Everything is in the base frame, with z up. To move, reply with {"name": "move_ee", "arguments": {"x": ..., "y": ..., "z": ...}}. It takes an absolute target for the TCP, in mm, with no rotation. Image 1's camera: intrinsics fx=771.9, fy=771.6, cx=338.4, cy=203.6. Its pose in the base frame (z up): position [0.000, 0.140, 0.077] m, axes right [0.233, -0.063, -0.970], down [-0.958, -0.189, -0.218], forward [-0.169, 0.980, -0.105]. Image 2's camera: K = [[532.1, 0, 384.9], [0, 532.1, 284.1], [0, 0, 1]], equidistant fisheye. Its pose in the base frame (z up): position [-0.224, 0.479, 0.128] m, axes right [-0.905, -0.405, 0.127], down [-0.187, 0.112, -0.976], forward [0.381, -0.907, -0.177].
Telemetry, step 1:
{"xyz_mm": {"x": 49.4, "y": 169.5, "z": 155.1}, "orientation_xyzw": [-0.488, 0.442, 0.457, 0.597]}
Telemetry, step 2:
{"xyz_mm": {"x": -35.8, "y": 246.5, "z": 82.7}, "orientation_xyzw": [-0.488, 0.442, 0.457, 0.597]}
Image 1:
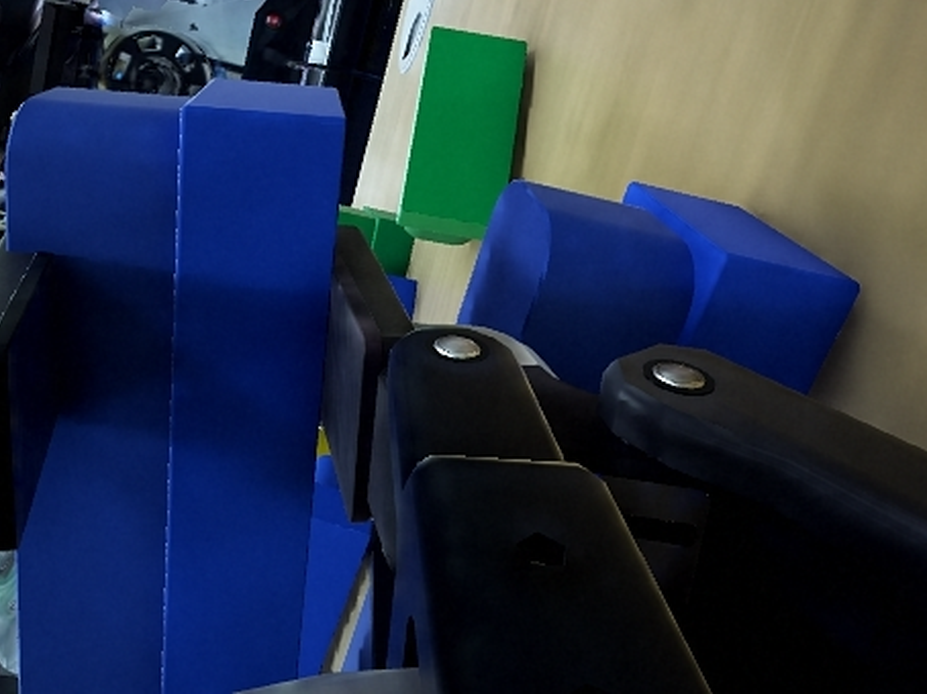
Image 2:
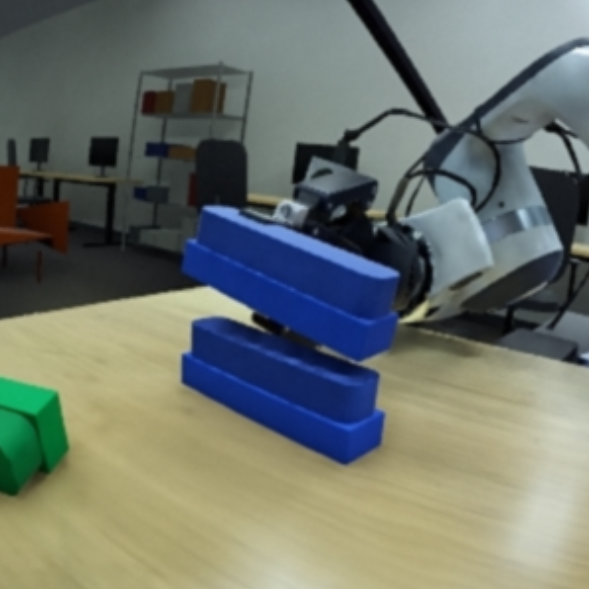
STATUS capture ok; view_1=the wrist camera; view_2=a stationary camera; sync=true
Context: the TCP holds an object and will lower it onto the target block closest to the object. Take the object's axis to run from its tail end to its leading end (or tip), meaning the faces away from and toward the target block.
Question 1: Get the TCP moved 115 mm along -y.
{"name": "move_ee", "arguments": {"x": -35.8, "y": 131.5, "z": 82.7}}
